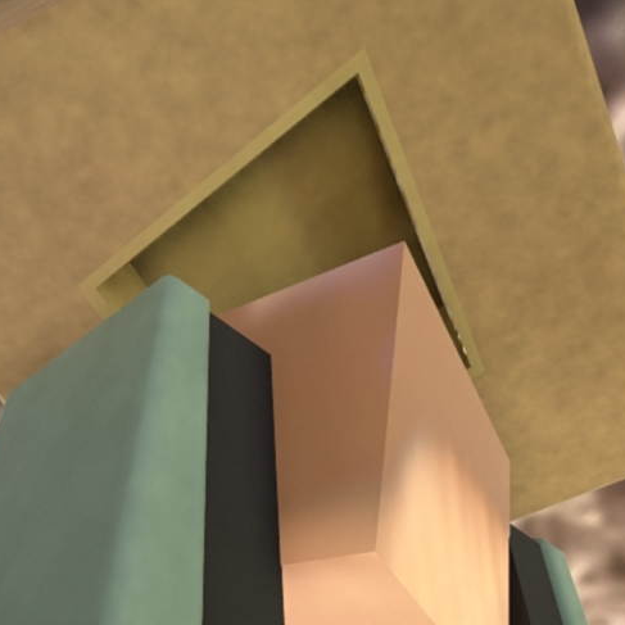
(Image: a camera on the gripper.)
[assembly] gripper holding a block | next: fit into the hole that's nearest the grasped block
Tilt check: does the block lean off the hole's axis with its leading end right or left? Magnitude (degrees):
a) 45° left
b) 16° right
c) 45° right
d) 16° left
b
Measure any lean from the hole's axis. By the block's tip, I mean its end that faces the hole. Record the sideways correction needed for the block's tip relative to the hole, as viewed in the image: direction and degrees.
Left, 16°
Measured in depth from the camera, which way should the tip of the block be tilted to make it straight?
Away from the camera
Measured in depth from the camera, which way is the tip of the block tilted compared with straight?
Toward the camera
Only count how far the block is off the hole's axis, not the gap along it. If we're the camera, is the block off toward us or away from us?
away from us
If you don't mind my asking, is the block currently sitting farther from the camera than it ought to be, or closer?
farther
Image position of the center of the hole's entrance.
[297, 321]
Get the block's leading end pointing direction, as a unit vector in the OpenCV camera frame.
[0.16, -0.77, 0.61]
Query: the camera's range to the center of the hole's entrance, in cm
10.6 cm
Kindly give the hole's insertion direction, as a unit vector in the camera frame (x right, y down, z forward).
[-0.06, -0.49, 0.87]
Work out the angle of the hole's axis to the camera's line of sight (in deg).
34°
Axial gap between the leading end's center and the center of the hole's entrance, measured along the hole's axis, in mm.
13.3 mm
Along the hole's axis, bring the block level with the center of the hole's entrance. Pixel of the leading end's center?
[317, 333]
